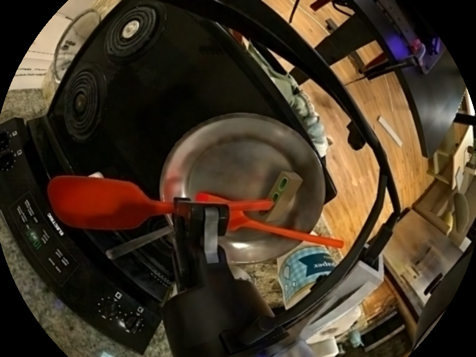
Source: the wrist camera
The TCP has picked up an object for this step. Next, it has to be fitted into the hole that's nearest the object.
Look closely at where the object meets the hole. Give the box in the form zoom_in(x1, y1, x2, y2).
zoom_in(220, 160, 320, 260)
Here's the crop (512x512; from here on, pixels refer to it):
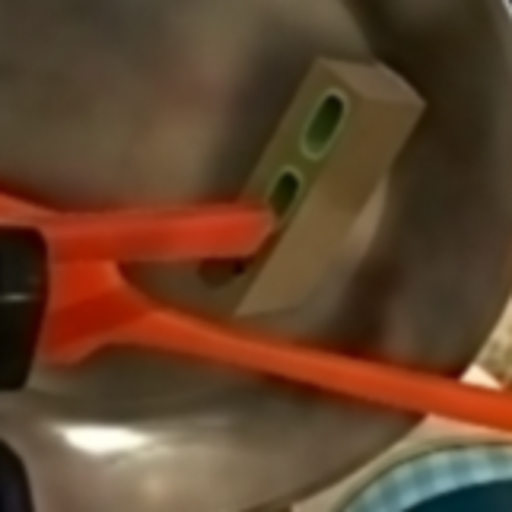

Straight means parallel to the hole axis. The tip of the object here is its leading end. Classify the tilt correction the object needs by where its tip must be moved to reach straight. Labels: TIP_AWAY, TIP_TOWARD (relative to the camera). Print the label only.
TIP_AWAY

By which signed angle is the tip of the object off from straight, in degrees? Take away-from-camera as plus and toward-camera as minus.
-4°

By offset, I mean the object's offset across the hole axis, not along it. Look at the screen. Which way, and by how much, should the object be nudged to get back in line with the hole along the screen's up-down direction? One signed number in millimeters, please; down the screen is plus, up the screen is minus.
-9.2 mm

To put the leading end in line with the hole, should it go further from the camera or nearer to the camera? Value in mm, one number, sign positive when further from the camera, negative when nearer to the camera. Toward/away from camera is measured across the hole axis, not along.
0.5

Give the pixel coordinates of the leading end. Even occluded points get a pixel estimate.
[264, 227]

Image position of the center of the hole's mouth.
[280, 199]

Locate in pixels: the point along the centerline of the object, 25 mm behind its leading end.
[208, 231]

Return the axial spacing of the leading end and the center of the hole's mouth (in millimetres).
9.3 mm

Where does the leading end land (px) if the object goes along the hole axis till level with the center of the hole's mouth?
[282, 226]
